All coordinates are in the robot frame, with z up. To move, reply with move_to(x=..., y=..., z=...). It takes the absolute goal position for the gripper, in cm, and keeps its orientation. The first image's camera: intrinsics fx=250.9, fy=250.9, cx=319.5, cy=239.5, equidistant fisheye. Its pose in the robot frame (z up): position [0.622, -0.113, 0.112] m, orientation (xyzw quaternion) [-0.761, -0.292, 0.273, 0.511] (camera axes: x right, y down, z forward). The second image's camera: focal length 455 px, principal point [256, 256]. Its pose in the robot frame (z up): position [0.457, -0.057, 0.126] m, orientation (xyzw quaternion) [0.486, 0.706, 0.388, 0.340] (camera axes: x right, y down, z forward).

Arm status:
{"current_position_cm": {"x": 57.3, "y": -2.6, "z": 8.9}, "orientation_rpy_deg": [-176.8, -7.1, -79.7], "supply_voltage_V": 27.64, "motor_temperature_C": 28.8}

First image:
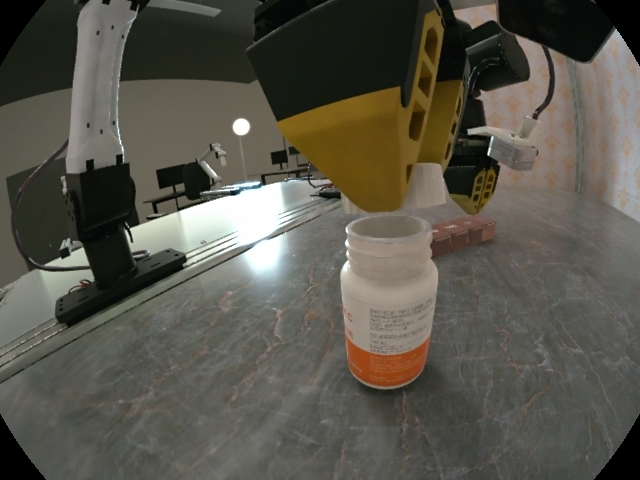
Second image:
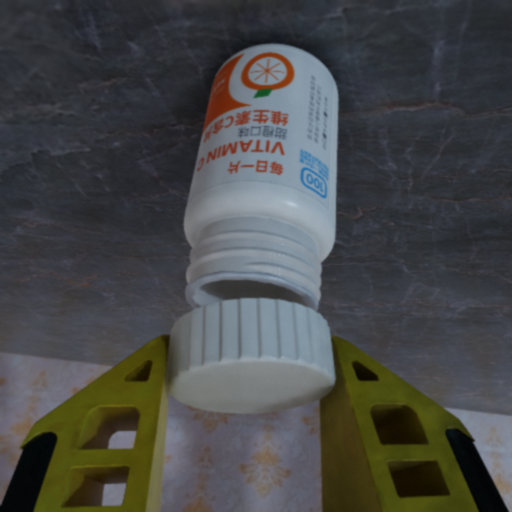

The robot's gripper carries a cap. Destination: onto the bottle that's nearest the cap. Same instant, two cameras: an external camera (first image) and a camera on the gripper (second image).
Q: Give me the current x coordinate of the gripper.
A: 57.3
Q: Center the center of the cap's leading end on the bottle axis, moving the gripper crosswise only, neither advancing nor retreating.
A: move_to(x=57.1, y=-2.8, z=8.9)
